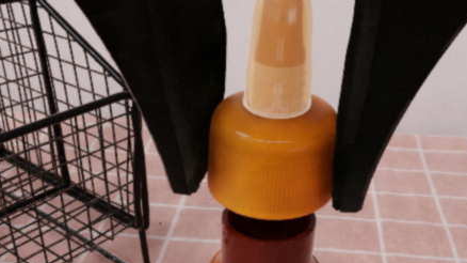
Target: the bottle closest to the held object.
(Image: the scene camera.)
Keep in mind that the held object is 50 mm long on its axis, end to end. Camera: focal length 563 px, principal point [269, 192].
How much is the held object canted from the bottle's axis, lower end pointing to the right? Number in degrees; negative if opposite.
0

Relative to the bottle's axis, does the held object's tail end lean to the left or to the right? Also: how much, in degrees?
0°

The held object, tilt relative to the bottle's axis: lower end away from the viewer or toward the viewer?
away

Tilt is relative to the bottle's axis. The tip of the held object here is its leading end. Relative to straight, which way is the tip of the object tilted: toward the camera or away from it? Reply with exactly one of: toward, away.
away

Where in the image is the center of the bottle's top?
[269, 215]

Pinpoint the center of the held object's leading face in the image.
[271, 182]

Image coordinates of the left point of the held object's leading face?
[207, 179]

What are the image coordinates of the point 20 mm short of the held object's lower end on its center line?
[274, 110]

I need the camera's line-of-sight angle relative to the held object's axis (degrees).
57

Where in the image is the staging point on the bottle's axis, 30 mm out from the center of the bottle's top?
[274, 108]

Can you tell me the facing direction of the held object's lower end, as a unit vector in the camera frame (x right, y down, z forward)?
[-0.03, 0.82, 0.57]

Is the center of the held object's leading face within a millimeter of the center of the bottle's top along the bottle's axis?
no

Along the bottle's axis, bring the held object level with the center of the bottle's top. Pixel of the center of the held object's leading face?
[270, 215]

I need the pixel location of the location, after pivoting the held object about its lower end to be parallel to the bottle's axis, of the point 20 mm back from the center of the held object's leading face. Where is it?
[275, 108]
